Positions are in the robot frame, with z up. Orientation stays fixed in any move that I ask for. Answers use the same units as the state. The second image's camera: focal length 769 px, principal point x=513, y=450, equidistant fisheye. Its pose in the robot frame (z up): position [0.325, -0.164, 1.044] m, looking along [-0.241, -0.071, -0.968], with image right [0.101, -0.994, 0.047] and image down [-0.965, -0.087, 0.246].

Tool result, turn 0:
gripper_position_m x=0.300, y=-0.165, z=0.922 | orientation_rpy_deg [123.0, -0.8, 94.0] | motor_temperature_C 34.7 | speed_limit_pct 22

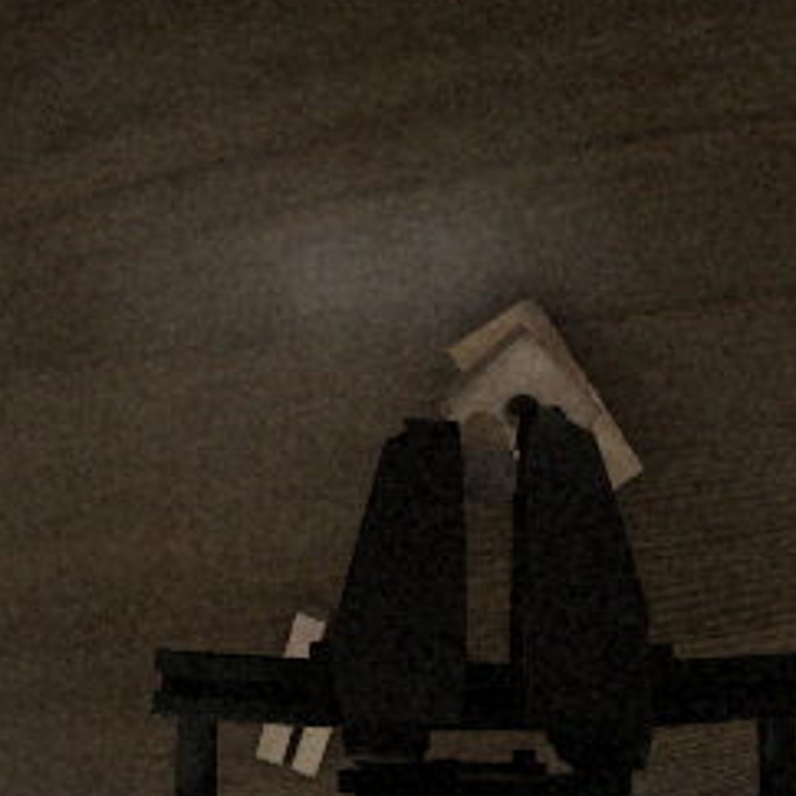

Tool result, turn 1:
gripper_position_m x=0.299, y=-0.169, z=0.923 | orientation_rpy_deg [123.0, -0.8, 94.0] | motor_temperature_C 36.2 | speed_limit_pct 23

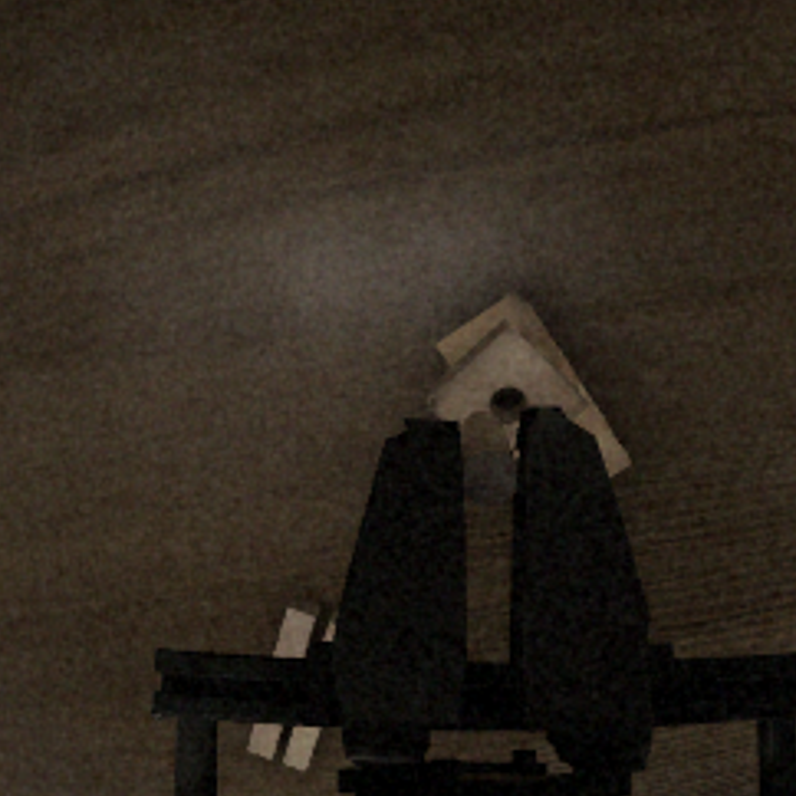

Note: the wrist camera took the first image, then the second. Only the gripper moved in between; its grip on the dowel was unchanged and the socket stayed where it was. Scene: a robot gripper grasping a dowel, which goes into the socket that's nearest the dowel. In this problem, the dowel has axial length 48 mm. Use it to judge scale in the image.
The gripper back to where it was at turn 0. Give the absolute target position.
x=0.300, y=-0.165, z=0.922
